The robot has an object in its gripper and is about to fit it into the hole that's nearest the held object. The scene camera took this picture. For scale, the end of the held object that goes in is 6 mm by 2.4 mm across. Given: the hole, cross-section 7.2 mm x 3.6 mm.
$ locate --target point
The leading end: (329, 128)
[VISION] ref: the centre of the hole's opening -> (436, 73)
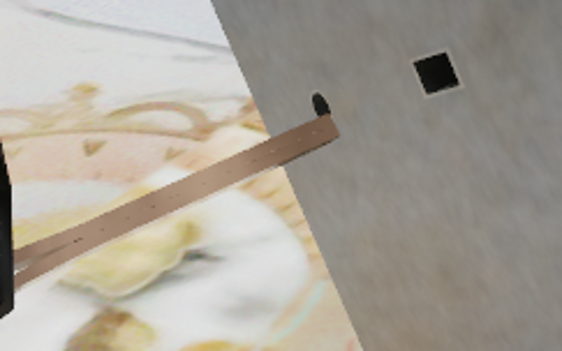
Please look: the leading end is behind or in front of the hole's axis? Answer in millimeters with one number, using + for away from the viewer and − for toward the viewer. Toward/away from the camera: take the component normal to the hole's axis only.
+0.5

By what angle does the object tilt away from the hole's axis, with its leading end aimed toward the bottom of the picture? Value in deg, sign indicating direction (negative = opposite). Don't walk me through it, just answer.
-1

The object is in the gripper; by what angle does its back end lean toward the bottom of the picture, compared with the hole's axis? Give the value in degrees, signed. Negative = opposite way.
+1

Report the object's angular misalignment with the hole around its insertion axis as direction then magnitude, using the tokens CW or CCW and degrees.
CCW 8

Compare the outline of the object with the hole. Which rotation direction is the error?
Counterclockwise

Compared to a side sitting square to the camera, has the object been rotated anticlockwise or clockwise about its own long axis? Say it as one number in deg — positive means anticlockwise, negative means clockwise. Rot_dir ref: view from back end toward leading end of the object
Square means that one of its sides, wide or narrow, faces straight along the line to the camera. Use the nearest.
+4
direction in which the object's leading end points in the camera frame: [0.73, -0.43, 0.54]
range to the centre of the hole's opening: 21.7 cm
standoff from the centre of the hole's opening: 13.1 mm
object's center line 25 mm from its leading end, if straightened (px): (100, 227)
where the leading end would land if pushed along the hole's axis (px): (436, 81)
